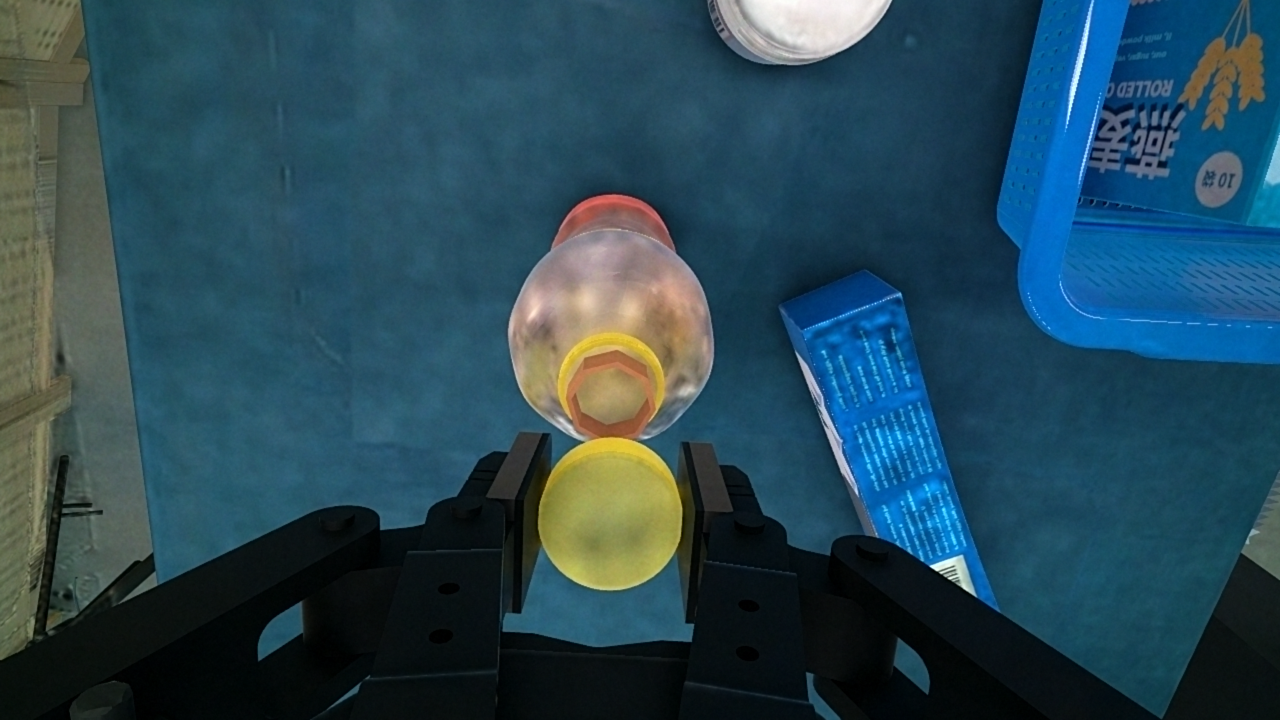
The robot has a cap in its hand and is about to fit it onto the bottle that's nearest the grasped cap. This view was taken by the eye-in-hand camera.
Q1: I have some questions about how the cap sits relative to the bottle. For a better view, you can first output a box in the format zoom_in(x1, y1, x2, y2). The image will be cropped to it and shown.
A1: zoom_in(450, 320, 800, 670)
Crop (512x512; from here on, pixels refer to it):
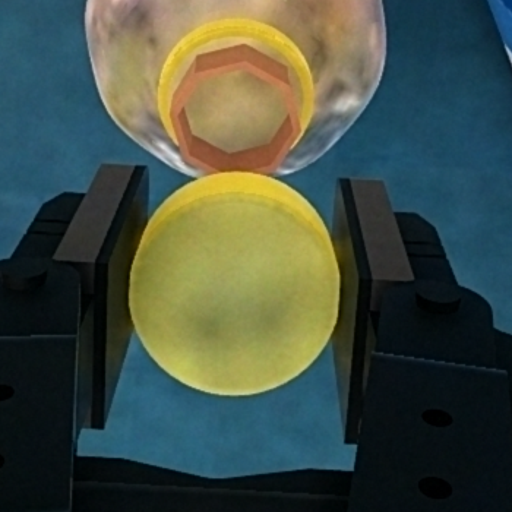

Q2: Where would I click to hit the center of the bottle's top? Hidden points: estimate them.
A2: (235, 123)

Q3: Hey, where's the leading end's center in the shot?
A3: (236, 265)

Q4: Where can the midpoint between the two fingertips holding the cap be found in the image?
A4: (238, 248)

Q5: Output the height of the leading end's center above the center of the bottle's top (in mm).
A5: 37.2

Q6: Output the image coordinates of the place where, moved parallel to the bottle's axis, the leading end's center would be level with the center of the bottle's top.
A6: (237, 159)

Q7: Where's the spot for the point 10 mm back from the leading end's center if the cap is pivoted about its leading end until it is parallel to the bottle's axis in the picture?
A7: (235, 302)

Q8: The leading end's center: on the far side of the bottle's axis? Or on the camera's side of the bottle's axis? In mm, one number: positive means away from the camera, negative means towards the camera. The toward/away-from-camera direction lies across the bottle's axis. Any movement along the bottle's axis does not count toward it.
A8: +7.2

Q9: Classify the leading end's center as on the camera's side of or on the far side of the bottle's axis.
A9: far side

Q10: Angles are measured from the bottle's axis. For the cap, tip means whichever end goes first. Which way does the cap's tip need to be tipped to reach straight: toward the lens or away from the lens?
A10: Toward the lens, by 13°.

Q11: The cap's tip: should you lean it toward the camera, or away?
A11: toward

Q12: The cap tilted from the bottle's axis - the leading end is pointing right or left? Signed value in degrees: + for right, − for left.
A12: 0
